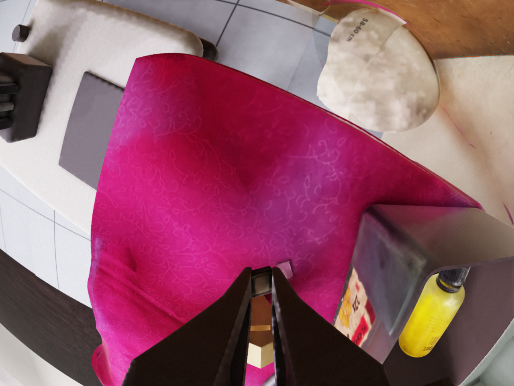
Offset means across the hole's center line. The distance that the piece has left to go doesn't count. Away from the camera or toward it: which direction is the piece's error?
Toward the camera.

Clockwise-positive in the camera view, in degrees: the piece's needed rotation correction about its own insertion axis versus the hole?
18.3°

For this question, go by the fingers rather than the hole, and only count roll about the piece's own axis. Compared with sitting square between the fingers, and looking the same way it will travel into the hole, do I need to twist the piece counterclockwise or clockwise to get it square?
clockwise

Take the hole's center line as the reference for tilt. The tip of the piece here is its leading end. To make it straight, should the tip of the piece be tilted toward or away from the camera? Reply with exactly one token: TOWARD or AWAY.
TOWARD

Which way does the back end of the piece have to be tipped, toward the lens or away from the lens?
Away from the lens

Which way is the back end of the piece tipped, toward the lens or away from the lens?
Toward the lens
